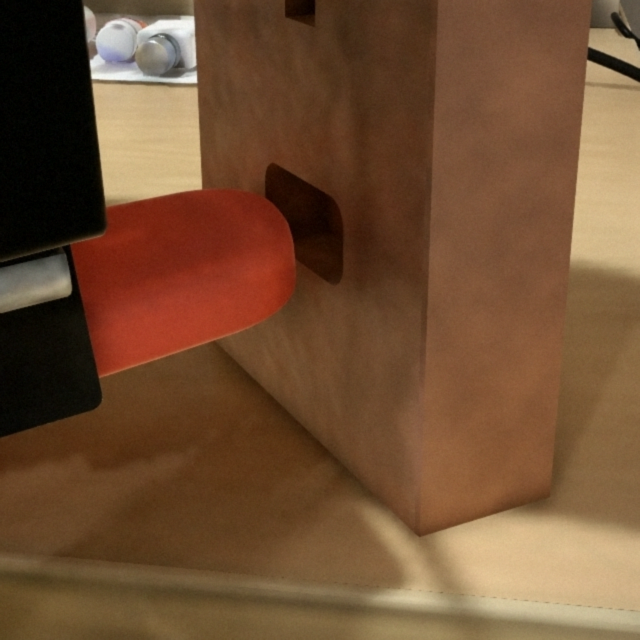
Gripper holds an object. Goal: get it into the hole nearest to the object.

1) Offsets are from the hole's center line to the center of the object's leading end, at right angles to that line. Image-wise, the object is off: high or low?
Low

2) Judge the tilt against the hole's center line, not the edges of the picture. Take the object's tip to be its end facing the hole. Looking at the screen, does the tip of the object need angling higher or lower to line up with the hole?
Lower

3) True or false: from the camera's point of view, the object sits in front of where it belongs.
False

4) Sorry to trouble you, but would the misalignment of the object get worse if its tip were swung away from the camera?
No

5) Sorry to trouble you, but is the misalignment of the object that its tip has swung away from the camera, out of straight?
No

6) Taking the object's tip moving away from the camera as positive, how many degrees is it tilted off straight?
-8°
